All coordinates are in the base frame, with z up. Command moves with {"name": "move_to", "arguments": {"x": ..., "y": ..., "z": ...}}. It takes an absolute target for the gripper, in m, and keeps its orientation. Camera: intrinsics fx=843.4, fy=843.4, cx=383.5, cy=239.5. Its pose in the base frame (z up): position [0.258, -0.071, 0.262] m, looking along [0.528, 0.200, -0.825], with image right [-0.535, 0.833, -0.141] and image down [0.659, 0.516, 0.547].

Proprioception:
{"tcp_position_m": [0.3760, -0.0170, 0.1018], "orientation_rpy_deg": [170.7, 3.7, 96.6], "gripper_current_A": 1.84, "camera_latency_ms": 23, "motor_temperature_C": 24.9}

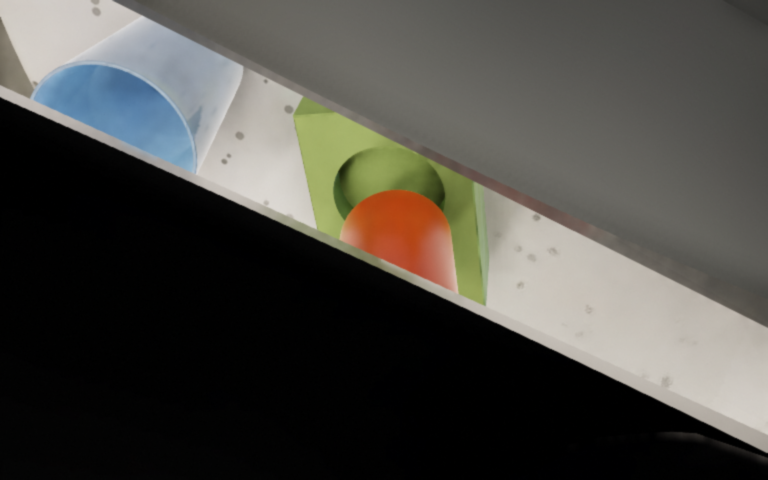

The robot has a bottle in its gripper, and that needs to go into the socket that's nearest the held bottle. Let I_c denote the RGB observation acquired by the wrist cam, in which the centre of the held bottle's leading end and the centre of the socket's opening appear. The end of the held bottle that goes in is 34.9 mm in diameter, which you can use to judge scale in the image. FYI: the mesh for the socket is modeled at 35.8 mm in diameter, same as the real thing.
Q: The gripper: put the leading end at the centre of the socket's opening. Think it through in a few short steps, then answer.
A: Now at [0.3760, -0.0170, 0.1018]
Move by [-0.0043, -0.0074, -0.0130]
x: 0.3760 - 0.0043 = 0.3717
y: -0.0170 - 0.0074 = -0.0244
z: 0.1018 - 0.0130 = 0.0888
So: {"name": "move_to", "arguments": {"x": 0.3717, "y": -0.0244, "z": 0.0888}}

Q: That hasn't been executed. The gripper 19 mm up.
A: {"name": "move_to", "arguments": {"x": 0.3760, "y": -0.0170, "z": 0.1208}}
